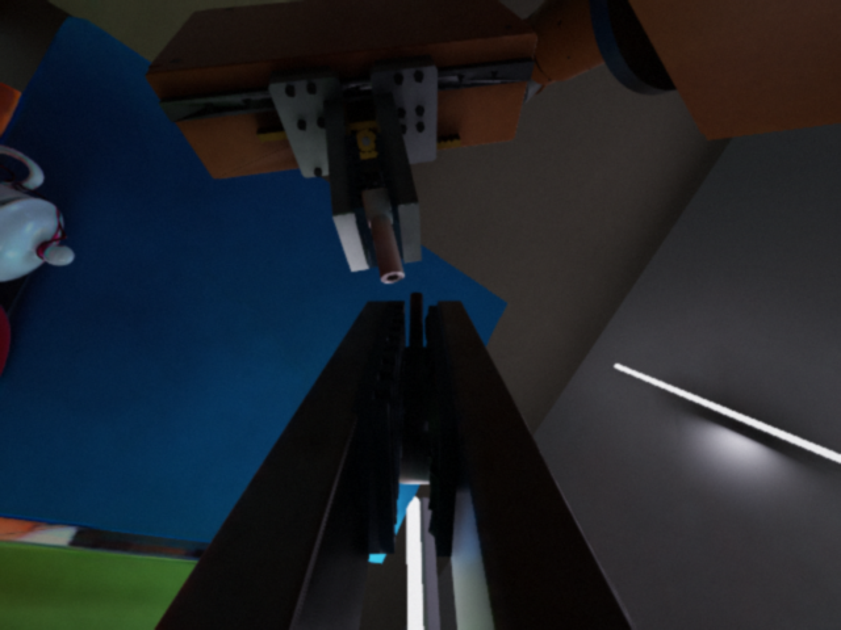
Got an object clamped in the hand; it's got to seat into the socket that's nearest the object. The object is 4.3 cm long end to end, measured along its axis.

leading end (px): (416, 293)
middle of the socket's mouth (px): (392, 277)
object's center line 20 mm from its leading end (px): (415, 371)
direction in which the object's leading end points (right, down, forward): [0.00, -0.93, 0.37]
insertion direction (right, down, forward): [-0.18, -0.92, 0.33]
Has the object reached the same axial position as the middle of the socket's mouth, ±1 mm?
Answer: no
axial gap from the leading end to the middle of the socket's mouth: 6.0 mm
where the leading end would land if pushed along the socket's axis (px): (412, 273)
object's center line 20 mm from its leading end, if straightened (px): (431, 370)
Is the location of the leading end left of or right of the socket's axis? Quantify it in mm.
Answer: 5.3 mm right
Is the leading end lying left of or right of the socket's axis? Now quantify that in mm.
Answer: 5.3 mm right
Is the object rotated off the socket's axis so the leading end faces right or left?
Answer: right
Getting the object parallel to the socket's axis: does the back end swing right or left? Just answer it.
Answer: right
